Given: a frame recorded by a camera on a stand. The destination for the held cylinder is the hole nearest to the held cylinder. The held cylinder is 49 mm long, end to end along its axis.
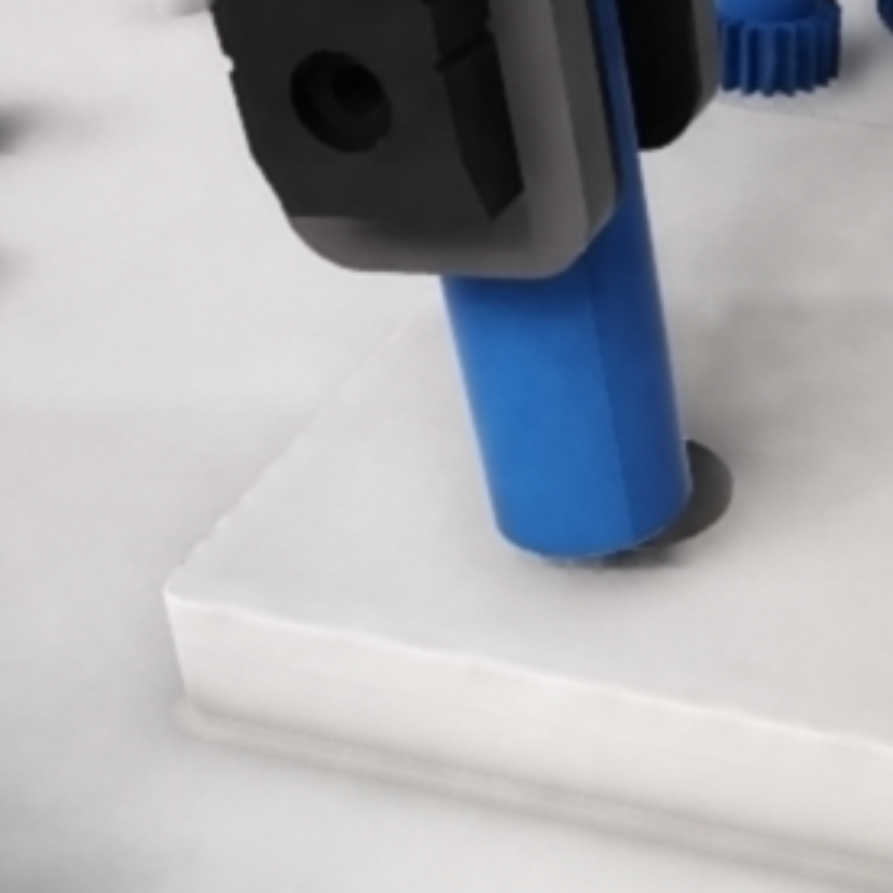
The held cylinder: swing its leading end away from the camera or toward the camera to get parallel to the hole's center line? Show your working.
If it were straight, the held cylinder would be seen about 53° from end-on
It's seen about 57° from end-on
Its top leans 57 - 53 = 4° away from the camera, so its leading end points toward the camera
So: Away
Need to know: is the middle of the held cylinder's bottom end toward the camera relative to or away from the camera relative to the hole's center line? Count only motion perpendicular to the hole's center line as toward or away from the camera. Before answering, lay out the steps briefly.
Leading end at (594, 503), hole at (635, 486)
Gap along the axis ≈ 3.4 mm
Pushed straight in, it lands at (595, 535)
Its miss has a component of 46.4 px toward the camera
Scale that way ≈ 7.24 px/mm
Offset = 46.4 / 7.24 = 6.4 mm
So: Toward
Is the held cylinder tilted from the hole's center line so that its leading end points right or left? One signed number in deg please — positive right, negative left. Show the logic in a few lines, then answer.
Leading end at (594, 503)
20 mm back along its center line: (552, 285)
If it were straight, that would be at (583, 291)
The difference has a component of 31.7 px left
At about 13.4 px/mm, that's 31.7 / 13.4 = 2.4 mm
Its top leans asin(2.4 / 20) = 7° that way, so its leading end points right
So: 7
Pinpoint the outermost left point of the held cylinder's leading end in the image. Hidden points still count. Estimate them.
(495, 518)
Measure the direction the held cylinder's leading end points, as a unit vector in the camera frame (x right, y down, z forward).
[0.08, 0.87, 0.48]
